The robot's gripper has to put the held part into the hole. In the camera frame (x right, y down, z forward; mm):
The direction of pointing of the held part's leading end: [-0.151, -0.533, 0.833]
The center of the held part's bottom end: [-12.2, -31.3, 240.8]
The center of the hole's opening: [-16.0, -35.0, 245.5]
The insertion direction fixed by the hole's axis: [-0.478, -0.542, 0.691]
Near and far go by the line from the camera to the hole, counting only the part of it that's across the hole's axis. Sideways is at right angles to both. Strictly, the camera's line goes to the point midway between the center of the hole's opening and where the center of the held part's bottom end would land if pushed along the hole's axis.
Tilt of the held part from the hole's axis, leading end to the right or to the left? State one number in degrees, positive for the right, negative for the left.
13
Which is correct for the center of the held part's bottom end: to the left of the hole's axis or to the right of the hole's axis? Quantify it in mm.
Right, 0.4 mm
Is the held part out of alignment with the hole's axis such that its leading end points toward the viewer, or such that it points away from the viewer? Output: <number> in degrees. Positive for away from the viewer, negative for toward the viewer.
16
